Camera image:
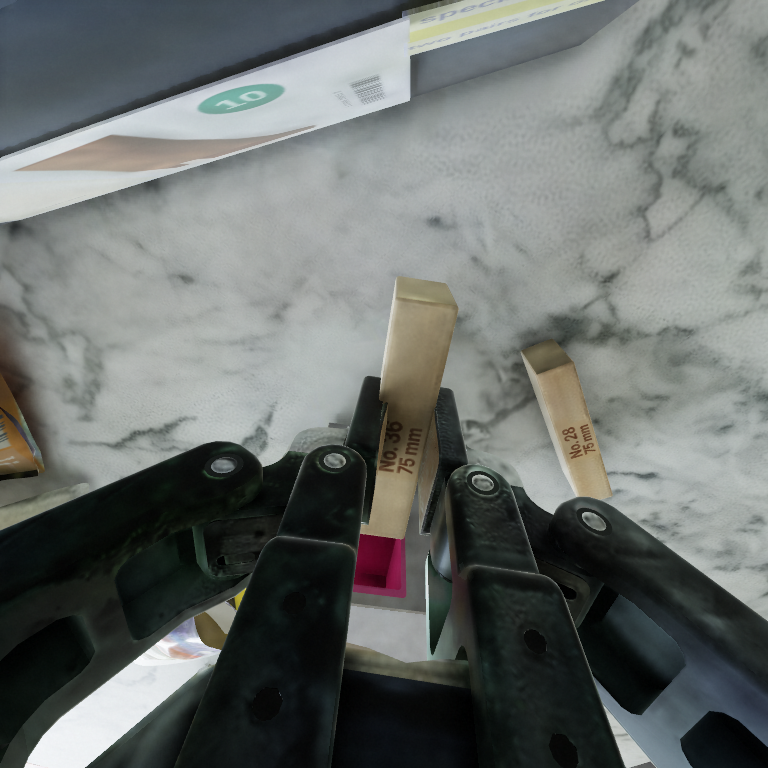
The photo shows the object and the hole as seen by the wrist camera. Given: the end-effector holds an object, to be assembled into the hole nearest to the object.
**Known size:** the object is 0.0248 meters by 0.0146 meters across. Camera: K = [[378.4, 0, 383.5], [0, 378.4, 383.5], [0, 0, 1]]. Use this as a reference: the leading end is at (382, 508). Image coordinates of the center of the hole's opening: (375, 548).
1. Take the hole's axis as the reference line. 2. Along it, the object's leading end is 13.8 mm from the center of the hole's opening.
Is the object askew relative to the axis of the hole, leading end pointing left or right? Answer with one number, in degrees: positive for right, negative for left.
+1
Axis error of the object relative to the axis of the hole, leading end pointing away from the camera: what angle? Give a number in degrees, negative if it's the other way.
-1
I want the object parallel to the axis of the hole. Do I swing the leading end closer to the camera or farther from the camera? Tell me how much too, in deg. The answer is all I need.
1° farther
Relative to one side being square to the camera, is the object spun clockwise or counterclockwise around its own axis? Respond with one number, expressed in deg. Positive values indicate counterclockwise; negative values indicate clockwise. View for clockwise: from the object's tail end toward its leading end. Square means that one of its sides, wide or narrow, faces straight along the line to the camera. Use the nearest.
+6
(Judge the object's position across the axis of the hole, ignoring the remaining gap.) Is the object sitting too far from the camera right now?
Yes
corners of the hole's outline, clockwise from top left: (354, 513), (400, 519), (401, 590), (345, 583)
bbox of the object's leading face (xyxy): [357, 480, 404, 541]
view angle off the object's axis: 45°
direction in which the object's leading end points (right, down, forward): [-0.14, 0.88, 0.45]
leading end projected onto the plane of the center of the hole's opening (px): (376, 535)
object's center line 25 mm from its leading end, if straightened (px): (394, 450)
